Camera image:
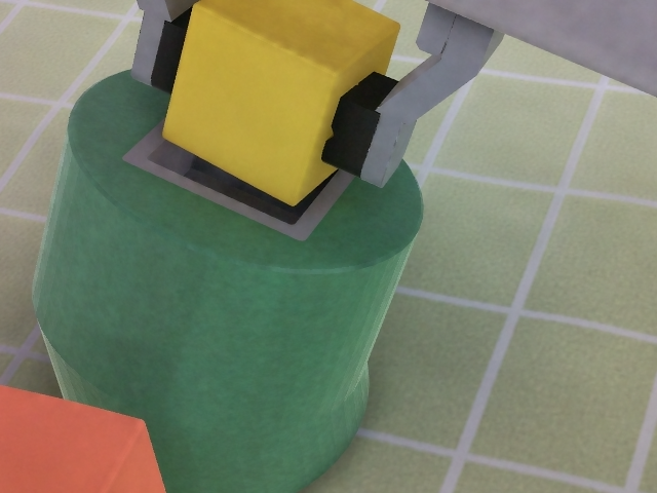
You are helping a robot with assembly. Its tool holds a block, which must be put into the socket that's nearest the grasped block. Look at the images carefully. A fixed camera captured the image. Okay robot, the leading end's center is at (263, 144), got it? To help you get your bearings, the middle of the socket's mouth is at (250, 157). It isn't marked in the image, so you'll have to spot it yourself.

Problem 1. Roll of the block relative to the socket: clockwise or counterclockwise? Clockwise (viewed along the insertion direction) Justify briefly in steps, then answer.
Across its leading end, its midline runs from (199, 110) to (329, 179)
Matched to the socket, that would run from (195, 113) to (332, 175)
So it's rolled about 6° clockwise
Final answer: clockwise

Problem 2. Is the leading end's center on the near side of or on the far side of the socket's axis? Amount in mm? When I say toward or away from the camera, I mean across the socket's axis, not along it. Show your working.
Leading end at (263, 144), socket at (250, 157)
Gap along the axis ≈ 0.7 mm
Pushed straight in, it lands at (262, 147)
Its miss has a component of 14.0 px to the far side
Scale that way ≈ 2.29 px/mm
Offset = 14.0 / 2.29 = 6.1 mm
Final answer: 6.1 mm to the far side

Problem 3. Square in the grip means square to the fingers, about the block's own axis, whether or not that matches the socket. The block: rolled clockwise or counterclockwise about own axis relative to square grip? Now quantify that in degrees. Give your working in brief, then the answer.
Across its leading end, its midline runs from (199, 110) to (329, 179)
Square in the fingers, that would run from (196, 113) to (332, 176)
So it's rolled about 6° clockwise
Final answer: 6 degrees clockwise

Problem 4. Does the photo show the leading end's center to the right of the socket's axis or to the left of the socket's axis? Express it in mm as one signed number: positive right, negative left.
1.9

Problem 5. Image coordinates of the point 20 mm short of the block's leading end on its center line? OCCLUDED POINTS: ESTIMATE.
(287, 68)

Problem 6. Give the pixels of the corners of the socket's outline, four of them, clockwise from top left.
(144, 158), (211, 95), (348, 157), (293, 226)

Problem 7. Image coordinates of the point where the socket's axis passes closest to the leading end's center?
(251, 155)

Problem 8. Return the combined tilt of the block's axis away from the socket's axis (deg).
0
